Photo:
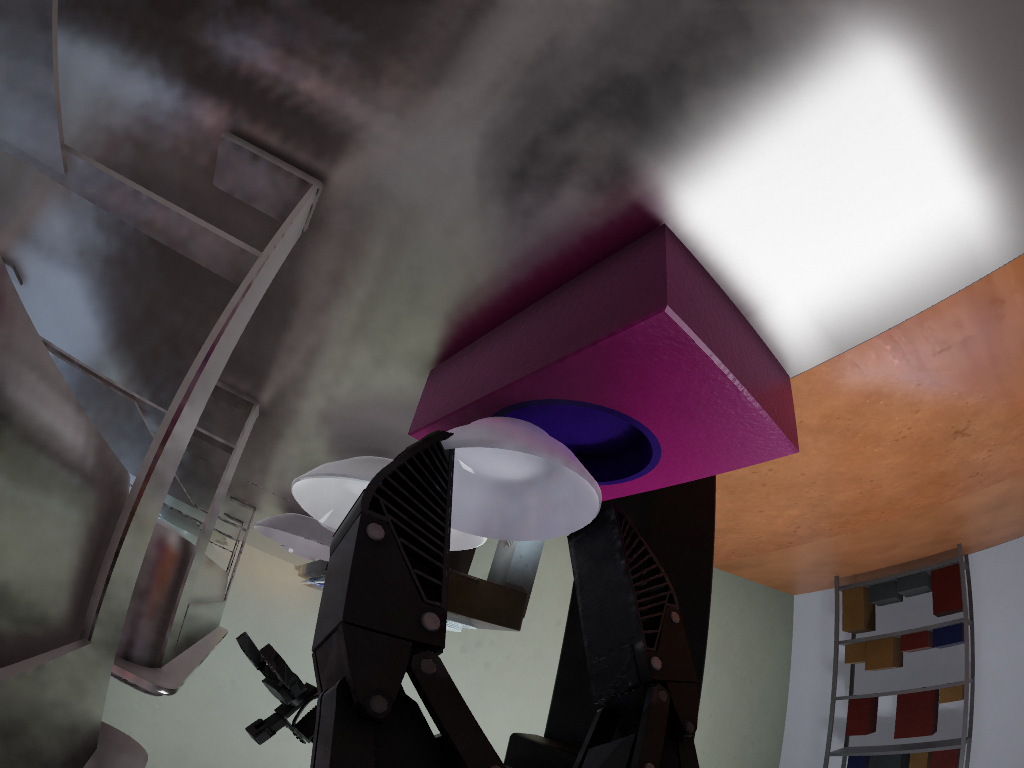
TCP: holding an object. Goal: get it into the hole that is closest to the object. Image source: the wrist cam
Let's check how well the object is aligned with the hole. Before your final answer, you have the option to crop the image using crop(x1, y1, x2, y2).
crop(240, 140, 670, 570)
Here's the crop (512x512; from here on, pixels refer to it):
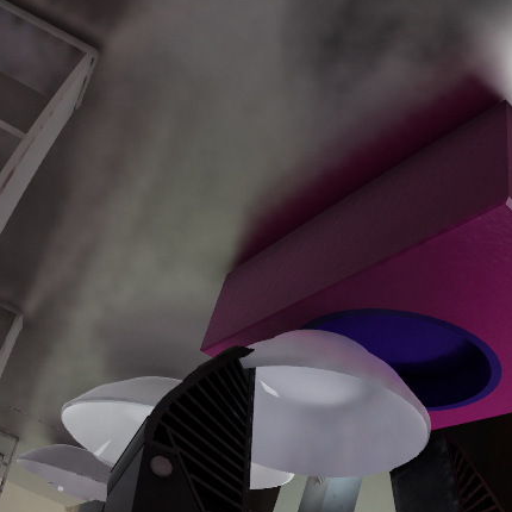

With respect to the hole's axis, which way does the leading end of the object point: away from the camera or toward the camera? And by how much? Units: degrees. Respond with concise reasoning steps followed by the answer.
Leading end at (317,363)
20 mm back along its center line: (309,419)
If it were straight, that would be at (304,421)
The difference has a component of 2.8 px toward the camera
At about 1.18 px/mm, that's 2.8 / 1.18 = 2.4 mm
Its rear end leans asin(2.4 / 20) = 7° that way, so its leading end points away from the camera
=> Away, 7°

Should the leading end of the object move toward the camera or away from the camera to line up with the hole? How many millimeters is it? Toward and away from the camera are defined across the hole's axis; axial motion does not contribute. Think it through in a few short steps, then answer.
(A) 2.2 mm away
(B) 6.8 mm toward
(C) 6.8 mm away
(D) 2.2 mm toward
Leading end at (317,363), hole at (395,367)
Gap along the axis ≈ 7.2 mm
Pushed straight in, it lands at (322,343)
Its miss has a component of 9.7 px toward the camera
Scale that way ≈ 1.43 px/mm
Offset = 9.7 / 1.43 = 6.8 mm
=> C

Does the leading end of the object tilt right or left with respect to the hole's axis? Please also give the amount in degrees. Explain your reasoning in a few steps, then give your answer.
Leading end at (317,363)
20 mm back along its center line: (309,419)
If it were straight, that would be at (304,421)
The difference has a component of 5.7 px right
At about 3.36 px/mm, that's 5.7 / 3.36 = 1.7 mm
Its rear end leans asin(1.7 / 20) = 5° that way, so its leading end points left
=> Left, 5°

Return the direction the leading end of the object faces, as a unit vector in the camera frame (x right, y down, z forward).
[0.11, -0.75, 0.65]
